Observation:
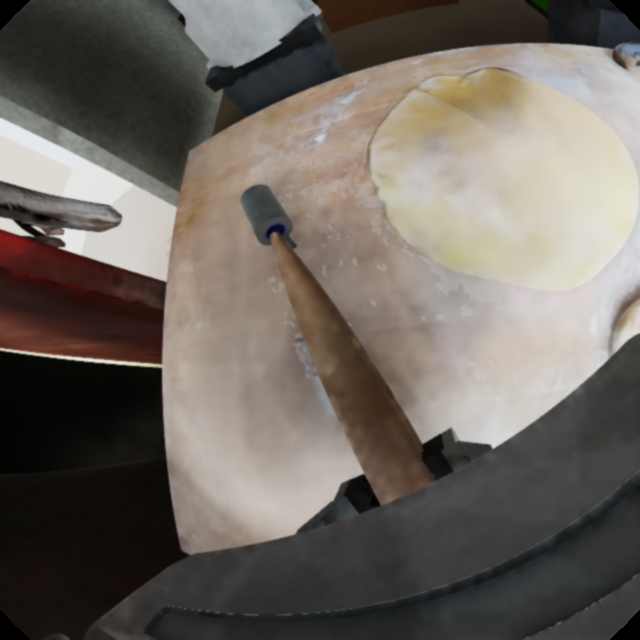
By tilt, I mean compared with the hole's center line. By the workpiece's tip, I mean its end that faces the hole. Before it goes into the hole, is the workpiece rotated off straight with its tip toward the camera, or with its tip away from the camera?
It's rotated with its tip away from the camera.
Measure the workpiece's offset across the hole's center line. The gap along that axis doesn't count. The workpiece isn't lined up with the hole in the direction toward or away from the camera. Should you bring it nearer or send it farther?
Farther
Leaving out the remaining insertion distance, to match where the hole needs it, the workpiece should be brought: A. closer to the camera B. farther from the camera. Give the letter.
B
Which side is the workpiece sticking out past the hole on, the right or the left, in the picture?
left
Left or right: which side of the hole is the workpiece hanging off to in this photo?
left
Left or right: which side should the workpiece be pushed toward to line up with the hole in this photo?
right
